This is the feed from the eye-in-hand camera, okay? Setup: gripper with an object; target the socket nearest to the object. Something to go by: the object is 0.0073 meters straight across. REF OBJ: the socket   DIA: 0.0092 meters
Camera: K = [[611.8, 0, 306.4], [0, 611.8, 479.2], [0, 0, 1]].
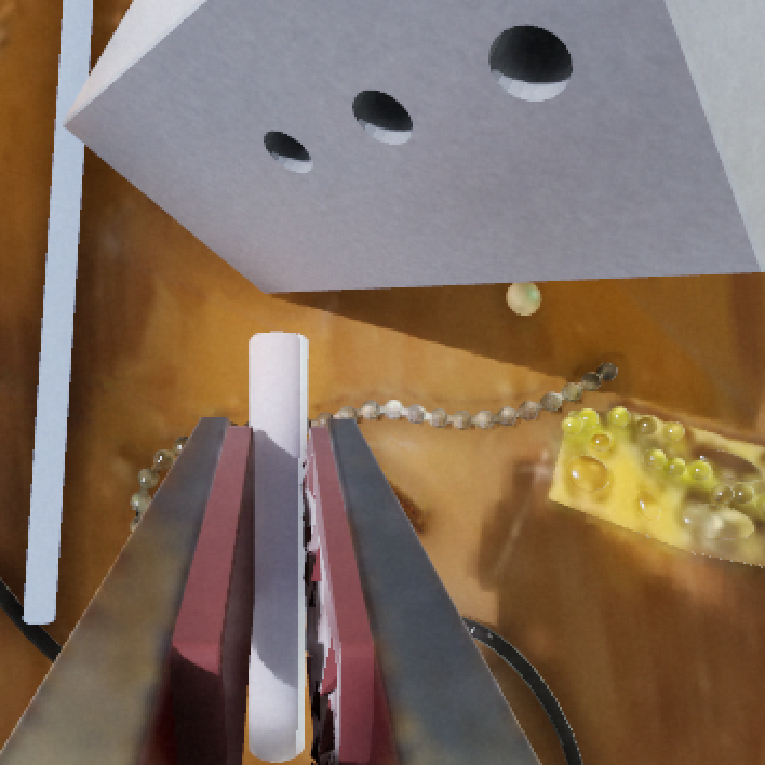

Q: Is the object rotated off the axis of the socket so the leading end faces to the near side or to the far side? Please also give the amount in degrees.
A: near side, 5°

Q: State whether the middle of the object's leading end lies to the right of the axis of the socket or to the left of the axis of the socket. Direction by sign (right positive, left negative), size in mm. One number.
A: 1.4

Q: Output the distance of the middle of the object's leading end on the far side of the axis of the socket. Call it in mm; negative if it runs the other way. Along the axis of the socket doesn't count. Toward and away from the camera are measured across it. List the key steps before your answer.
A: Leading end at x=278, y=336, socket at x=382, y=118
Gap along the axis ≈ 35.1 mm
Pushed straight in, it lands at x=401, y=104
Its miss has a component of 22.2 px to the near side
Scale that way ≈ 5.05 px/mm
Offset = 22.2 / 5.05 = 4.4 mm
So: -4.4

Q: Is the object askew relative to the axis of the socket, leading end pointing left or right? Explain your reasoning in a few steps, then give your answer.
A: Leading end at x=278, y=336
50 mm back along its center line: x=276, y=723
If it were straight, that would be at x=85, y=702
The difference has a component of 184.4 px right
At about 7.94 px/mm, that's 184.4 / 7.94 = 23.2 mm
Its back end leans asin(23.2 / 50) = 28° that way, so its leading end points left
So: left

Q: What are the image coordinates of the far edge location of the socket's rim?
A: x=372, y=137

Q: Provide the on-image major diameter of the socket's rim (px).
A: 68 px

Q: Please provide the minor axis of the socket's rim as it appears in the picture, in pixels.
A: 44 px

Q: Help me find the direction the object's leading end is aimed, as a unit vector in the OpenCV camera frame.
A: [0.01, -1.00, -0.06]

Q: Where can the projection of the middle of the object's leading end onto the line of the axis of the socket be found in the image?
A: x=265, y=339

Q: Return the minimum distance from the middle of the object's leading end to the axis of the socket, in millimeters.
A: 4.6 mm
